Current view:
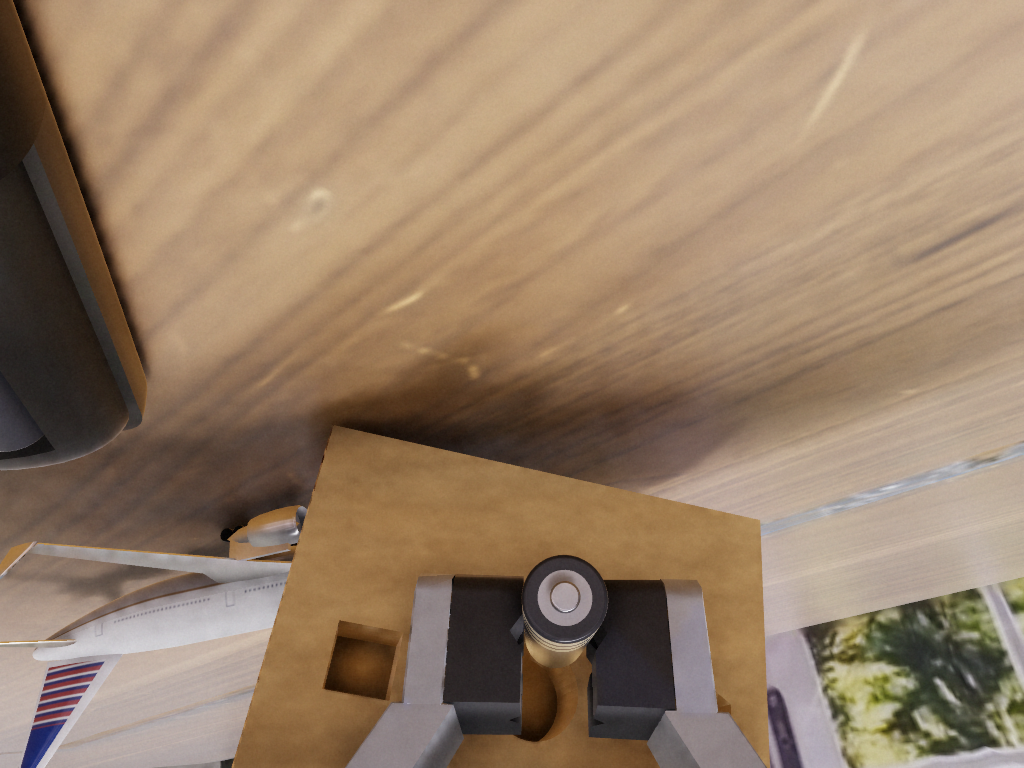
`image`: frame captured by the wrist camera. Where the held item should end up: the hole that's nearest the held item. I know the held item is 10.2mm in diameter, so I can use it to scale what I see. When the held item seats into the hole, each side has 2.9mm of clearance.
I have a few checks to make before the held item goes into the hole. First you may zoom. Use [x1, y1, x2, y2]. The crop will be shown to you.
[440, 468, 740, 768]
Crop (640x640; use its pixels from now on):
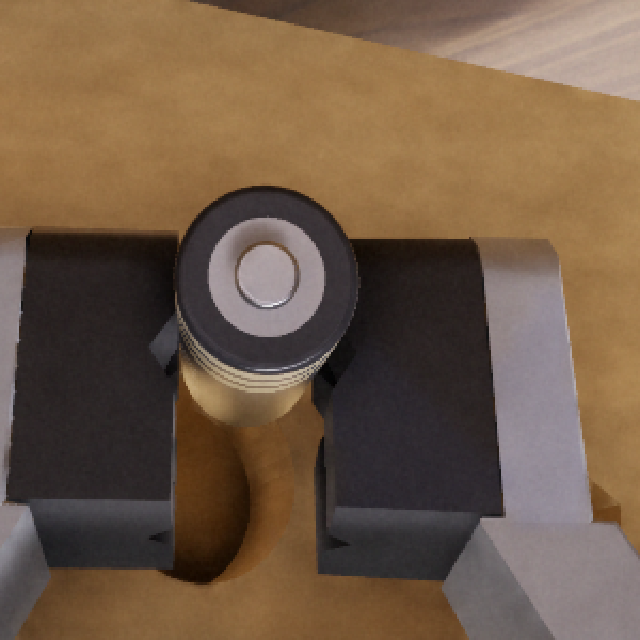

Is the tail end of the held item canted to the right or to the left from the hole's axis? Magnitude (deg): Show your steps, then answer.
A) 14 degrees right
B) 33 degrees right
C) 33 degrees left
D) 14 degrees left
Leading end at [245, 359]
30 mm back along its center line: [257, 309]
If it were straight, that would be at [372, 265]
The difference has a component of 112.2 px to the left
At about 15.14 px/mm, that's 112.2 / 15.14 = 7.4 mm
Its tail end leans asin(7.4 / 30) = 14° that way, so its leading end points to the right
Answer: D

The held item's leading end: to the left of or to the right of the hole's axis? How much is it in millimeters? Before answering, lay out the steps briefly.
Leading end at [245, 359], hole at [201, 476]
Gap along the axis ≈ 10.0 mm
Pushed straight in, it lands at [213, 382]
Its miss has a component of 13.5 px to the right
Scale that way ≈ 11.58 px/mm
Offset = 13.5 / 11.58 = 1.2 mm
Answer: right, 1.2 mm

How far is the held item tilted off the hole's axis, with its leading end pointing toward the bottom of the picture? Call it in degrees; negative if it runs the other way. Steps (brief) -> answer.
Leading end at [245, 359]
30 mm back along its center line: [257, 309]
If it were straight, that would be at [372, 265]
The difference has a component of 45.7 px toward the bottom of the picture
At about 16.04 px/mm, that's 45.7 / 16.04 = 2.8 mm
Its tail end leans asin(2.8 / 30) = 5° that way, so its leading end points toward the top of the picture
Answer: -5

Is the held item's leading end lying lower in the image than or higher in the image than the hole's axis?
higher

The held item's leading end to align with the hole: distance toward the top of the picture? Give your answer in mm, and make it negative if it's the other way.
-7.5

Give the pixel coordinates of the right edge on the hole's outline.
[294, 479]

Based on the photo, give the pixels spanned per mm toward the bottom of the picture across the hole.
13.0

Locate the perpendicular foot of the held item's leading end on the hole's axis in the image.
[233, 458]
